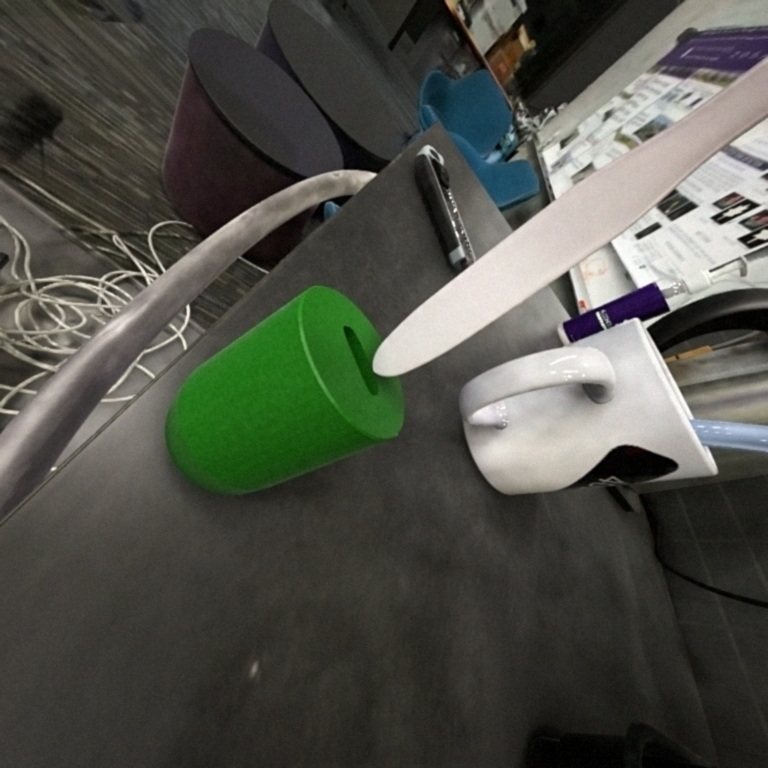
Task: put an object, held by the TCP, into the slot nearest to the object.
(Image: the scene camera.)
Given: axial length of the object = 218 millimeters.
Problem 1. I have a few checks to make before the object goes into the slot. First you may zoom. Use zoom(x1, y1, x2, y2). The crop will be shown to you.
zoom(270, 180, 560, 470)
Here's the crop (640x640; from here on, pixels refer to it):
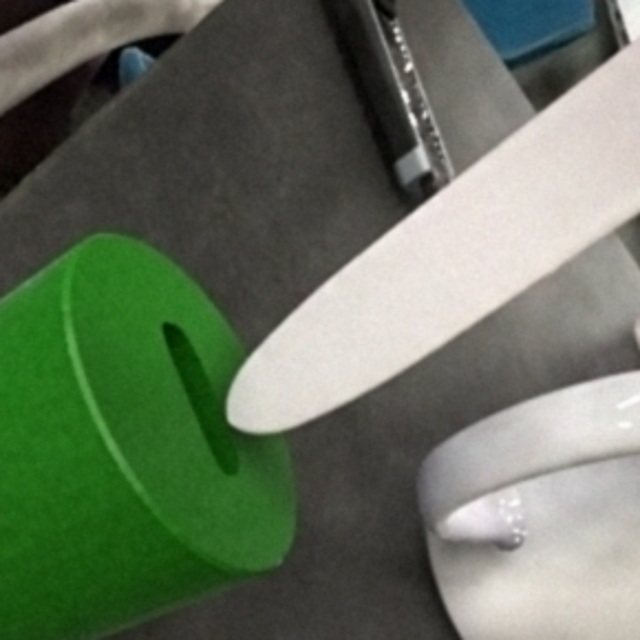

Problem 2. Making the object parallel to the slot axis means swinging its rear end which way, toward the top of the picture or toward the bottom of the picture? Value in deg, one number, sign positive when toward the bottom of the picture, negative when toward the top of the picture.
9

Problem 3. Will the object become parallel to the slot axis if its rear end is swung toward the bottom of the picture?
yes

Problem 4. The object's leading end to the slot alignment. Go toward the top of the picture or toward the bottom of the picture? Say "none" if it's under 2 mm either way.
up

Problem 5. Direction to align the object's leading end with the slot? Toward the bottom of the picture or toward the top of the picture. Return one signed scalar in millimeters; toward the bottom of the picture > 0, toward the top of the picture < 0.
-4.2

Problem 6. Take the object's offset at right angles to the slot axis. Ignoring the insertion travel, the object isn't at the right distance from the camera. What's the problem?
It's too far from the camera.

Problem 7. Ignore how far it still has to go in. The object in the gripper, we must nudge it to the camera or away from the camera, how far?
To the camera, 1.9 mm.

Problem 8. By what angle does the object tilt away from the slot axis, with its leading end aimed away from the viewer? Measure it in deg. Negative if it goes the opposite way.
-9

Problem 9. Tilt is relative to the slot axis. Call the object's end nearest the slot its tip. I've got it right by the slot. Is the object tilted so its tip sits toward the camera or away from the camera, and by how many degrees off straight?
Tip toward the camera, 9°

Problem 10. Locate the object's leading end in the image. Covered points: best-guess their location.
(231, 421)

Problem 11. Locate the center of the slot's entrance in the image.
(203, 397)

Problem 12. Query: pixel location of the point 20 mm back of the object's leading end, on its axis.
(365, 323)

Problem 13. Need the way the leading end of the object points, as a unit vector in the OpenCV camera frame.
[-0.79, 0.56, 0.25]

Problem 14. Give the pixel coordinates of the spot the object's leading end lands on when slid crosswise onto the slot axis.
(210, 394)

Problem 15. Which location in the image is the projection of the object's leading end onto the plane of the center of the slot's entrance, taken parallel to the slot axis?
(224, 425)

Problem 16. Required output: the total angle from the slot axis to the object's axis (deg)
12
